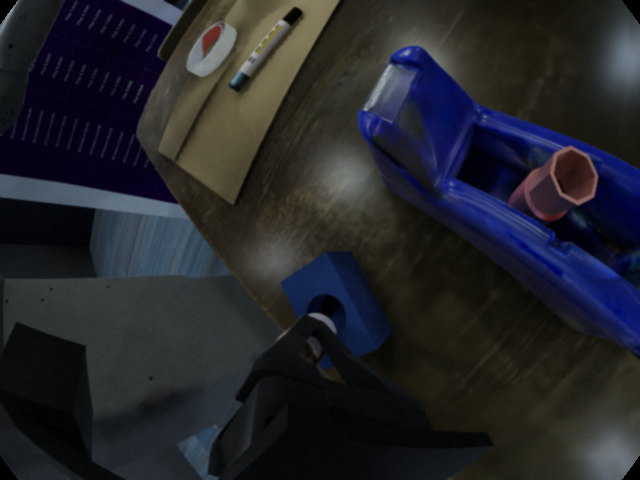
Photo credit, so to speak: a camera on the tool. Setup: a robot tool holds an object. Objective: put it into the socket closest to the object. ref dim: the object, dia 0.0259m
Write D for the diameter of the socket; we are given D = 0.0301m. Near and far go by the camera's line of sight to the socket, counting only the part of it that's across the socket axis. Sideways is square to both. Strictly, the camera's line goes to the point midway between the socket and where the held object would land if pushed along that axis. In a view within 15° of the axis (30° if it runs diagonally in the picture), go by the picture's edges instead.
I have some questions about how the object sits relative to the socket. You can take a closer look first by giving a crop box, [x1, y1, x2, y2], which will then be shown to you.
[250, 260, 380, 390]
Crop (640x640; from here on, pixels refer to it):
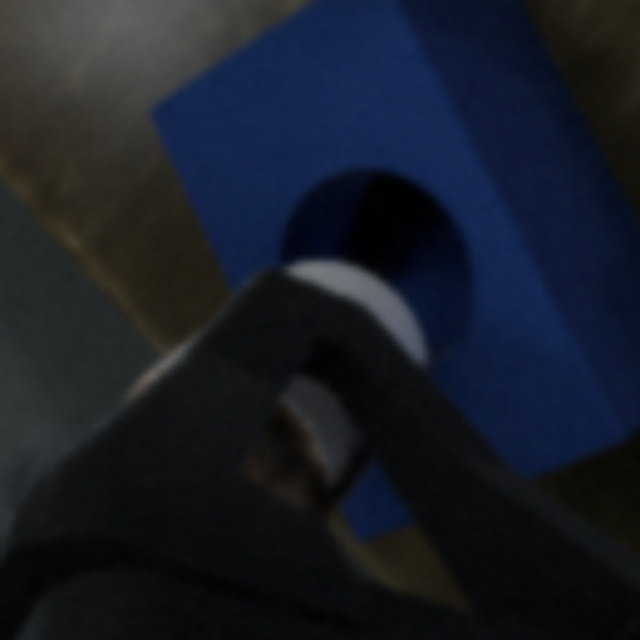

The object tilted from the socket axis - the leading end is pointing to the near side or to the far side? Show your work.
Leading end at (333, 351)
10 mm back along its center line: (305, 380)
If it were straight, that would be at (293, 371)
The difference has a component of 5.9 px to the near side
At about 6.47 px/mm, that's 5.9 / 6.47 = 0.9 mm
Its tail end leans asin(0.9 / 10) = 5° that way, so its leading end points to the far side
Answer: Far side

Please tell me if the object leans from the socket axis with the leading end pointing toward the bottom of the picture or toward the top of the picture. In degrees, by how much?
Up, 10°

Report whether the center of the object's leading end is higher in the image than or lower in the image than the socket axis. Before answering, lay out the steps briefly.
Leading end at (333, 351), socket at (373, 276)
Gap along the axis ≈ 9.7 mm
Pushed straight in, it lands at (369, 333)
Its miss has a component of 49.9 px toward the bottom of the picture
Scale that way ≈ 7.22 px/mm
Offset = 49.9 / 7.22 = 6.9 mm
Answer: Lower

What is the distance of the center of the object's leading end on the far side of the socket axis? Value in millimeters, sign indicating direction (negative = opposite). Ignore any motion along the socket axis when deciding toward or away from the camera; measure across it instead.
+4.6
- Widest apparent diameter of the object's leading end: 197 px
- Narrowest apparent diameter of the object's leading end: 167 px
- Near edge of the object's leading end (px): (414, 312)
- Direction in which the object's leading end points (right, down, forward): [0.34, -0.06, 0.94]
